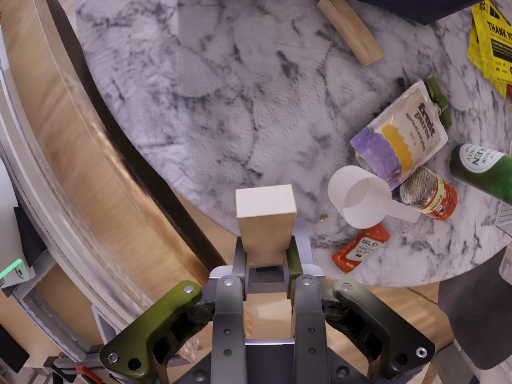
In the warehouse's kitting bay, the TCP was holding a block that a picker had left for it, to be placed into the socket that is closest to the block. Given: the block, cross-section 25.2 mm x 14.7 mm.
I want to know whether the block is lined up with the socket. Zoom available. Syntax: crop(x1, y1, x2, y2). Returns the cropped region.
crop(190, 110, 380, 300)
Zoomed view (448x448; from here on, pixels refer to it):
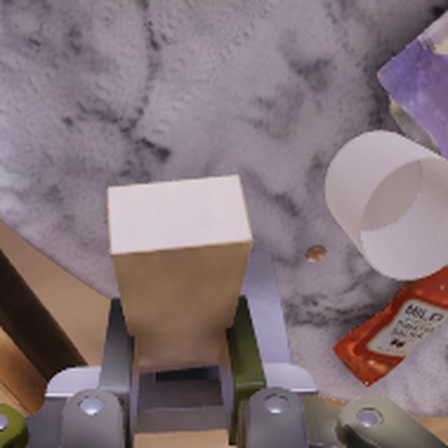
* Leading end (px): [177, 347]
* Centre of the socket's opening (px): [195, 357]
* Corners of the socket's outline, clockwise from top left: [152, 338], [235, 333], [240, 377], [153, 381]
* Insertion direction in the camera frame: [0.05, 0.73, 0.69]
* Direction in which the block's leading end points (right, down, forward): [0.04, 0.57, 0.82]
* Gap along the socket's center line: 3 mm
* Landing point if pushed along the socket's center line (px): [178, 352]

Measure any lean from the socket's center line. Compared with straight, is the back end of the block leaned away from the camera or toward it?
Toward the camera

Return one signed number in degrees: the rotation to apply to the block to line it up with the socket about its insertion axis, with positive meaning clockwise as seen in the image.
4

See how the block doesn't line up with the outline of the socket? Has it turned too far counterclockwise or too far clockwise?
counterclockwise

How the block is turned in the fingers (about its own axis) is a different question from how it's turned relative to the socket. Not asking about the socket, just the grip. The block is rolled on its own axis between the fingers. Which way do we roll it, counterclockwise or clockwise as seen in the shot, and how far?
Clockwise, 5°

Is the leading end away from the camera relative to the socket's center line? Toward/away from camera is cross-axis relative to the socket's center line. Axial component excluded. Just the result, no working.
Yes

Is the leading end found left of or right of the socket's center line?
Left

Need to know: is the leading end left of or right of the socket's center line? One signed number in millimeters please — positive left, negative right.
5
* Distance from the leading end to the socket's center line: 6 mm
